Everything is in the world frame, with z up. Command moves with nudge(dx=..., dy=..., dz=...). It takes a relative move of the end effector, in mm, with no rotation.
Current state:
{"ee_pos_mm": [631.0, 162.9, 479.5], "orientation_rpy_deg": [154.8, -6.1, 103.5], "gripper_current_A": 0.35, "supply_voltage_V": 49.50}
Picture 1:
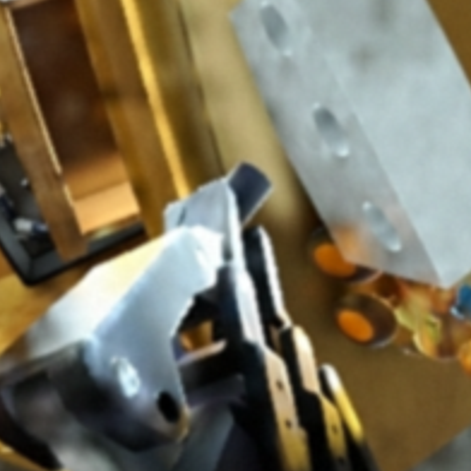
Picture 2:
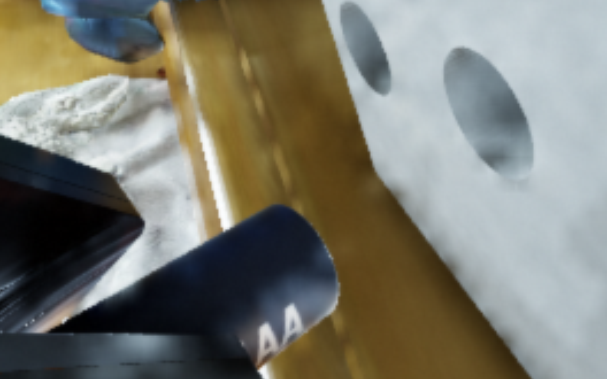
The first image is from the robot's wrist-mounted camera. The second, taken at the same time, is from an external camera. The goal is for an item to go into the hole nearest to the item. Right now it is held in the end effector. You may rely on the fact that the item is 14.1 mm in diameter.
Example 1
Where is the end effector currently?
[631.0, 162.9, 479.5]
